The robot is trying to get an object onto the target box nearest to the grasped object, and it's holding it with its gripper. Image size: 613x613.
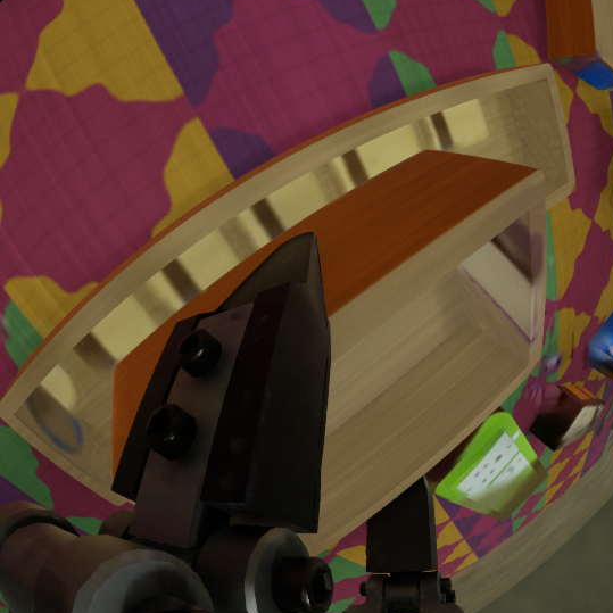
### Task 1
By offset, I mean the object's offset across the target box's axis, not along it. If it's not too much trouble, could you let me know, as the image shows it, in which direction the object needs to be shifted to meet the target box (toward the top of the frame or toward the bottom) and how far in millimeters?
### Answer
Toward the top of the frame, 18.3 mm
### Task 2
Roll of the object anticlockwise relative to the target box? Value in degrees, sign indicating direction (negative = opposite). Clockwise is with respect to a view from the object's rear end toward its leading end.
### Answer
0
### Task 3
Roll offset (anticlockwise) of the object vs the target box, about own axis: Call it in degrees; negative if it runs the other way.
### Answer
0
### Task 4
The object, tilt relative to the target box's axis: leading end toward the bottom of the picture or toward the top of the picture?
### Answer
up
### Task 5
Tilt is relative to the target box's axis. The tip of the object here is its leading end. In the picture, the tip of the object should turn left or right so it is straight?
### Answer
right
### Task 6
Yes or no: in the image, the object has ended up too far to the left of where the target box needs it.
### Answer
Yes
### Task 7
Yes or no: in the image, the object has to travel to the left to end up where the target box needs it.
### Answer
No
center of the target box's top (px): [328, 257]
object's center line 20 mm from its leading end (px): [366, 371]
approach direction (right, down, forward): [-0.43, -0.43, 0.79]
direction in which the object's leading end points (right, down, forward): [-0.53, -0.48, 0.70]
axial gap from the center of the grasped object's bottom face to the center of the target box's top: 22.7 mm
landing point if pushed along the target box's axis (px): [310, 309]
